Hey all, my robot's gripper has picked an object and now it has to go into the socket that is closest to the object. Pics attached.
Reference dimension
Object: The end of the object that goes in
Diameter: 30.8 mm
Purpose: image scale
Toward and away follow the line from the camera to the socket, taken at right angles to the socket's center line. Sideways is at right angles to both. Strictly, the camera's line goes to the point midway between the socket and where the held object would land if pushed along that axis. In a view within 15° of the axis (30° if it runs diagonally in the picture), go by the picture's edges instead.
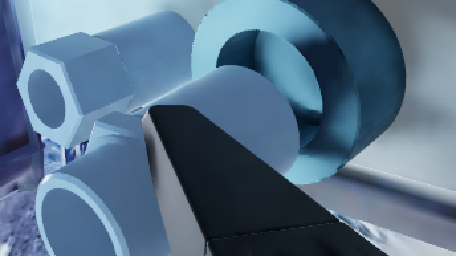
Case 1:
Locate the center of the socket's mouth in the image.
(265, 91)
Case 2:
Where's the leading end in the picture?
(245, 123)
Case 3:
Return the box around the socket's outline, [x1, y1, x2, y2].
[215, 29, 322, 151]
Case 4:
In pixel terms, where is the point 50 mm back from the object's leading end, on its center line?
(100, 224)
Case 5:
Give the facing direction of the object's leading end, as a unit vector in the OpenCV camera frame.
[0.65, -0.27, 0.70]
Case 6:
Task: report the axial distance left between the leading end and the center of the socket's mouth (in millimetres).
12.0 mm
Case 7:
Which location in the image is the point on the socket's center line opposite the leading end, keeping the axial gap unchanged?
(236, 107)
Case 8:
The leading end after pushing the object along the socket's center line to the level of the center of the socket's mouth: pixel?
(273, 105)
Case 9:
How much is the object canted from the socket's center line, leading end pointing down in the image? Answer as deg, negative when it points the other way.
-2
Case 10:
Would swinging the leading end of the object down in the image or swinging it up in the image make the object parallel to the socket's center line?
Down
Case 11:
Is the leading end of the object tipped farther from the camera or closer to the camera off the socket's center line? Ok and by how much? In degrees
Farther, 4°
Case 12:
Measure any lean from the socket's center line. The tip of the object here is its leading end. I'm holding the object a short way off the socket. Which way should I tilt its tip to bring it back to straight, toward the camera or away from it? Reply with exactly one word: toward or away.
toward
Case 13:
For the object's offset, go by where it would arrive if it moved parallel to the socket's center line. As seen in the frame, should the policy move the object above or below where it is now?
Above
